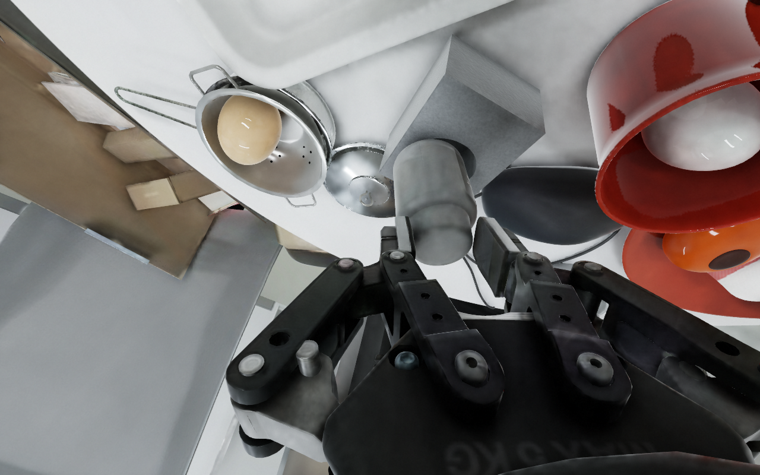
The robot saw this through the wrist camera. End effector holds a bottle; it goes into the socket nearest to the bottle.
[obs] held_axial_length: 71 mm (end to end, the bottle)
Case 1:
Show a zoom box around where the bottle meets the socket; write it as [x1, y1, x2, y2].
[310, 110, 540, 340]
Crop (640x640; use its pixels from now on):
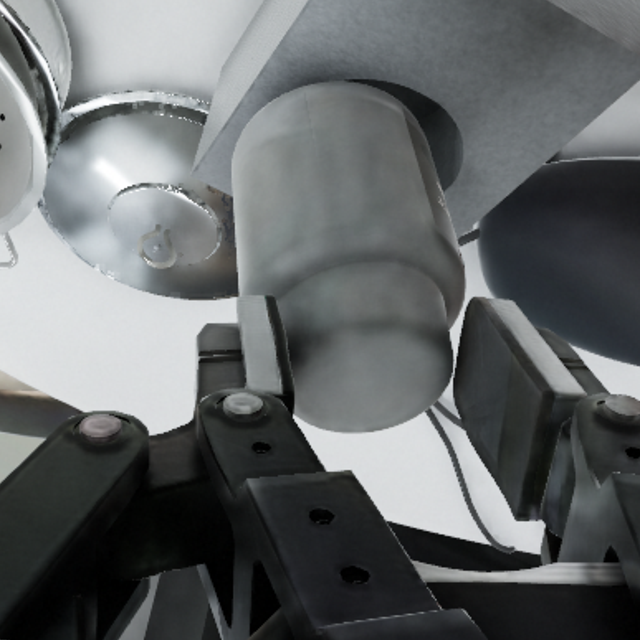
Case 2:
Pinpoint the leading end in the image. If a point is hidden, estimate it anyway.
(327, 160)
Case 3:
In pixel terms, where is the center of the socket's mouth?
(363, 154)
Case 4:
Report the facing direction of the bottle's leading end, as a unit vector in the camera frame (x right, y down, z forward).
[0.00, -0.69, 0.73]
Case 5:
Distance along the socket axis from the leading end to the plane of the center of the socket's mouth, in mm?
5.8 mm
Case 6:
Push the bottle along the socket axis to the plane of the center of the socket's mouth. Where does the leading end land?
(330, 143)
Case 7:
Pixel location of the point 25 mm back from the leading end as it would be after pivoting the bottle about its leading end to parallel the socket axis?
(313, 239)
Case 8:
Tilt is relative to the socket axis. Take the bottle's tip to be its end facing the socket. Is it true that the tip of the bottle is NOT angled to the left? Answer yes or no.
no
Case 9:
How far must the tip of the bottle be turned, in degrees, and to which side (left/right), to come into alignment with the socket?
11 degrees, right
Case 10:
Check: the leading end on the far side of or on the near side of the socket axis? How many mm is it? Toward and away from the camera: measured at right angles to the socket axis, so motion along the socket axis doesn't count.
Near side, 2.0 mm
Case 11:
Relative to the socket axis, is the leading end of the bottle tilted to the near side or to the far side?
Far side
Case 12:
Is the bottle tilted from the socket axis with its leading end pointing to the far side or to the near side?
Far side
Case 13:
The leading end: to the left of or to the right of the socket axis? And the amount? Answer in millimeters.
Left, 7.9 mm
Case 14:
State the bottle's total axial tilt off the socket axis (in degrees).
16°
